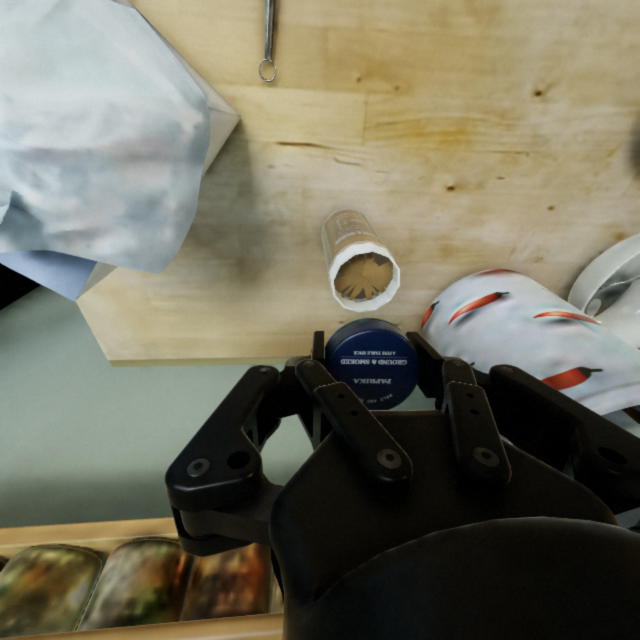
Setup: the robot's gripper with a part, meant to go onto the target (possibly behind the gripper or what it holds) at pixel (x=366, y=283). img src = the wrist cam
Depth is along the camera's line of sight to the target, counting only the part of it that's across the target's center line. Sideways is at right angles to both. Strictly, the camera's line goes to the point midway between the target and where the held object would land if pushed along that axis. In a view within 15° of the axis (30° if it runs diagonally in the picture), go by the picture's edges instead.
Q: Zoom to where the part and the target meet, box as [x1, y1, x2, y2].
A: [250, 180, 480, 410]
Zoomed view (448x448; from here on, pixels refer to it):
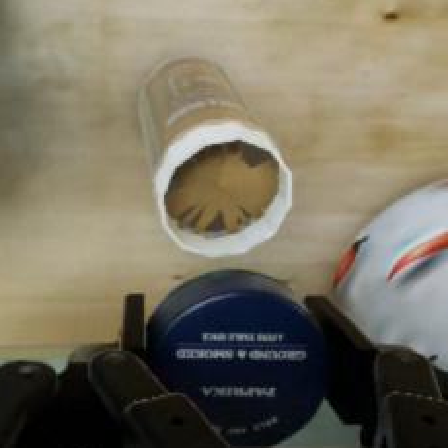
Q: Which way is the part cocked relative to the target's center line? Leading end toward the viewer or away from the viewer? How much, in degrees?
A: Away, 16.0°
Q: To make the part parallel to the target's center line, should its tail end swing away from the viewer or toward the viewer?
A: Away
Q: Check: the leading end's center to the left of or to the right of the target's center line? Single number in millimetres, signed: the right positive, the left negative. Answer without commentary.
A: -15.2
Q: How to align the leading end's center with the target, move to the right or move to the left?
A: Right
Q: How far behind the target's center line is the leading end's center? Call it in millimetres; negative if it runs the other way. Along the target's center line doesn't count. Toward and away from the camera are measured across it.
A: 22.8
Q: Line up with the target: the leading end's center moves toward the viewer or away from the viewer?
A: Toward
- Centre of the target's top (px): [226, 201]
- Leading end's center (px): [228, 350]
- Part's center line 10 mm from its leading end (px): [234, 367]
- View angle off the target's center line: 30.4°
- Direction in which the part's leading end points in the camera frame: [-0.02, -0.33, 0.95]
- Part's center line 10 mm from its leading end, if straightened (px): [235, 375]
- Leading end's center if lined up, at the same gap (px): [259, 276]
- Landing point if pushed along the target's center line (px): [203, 267]
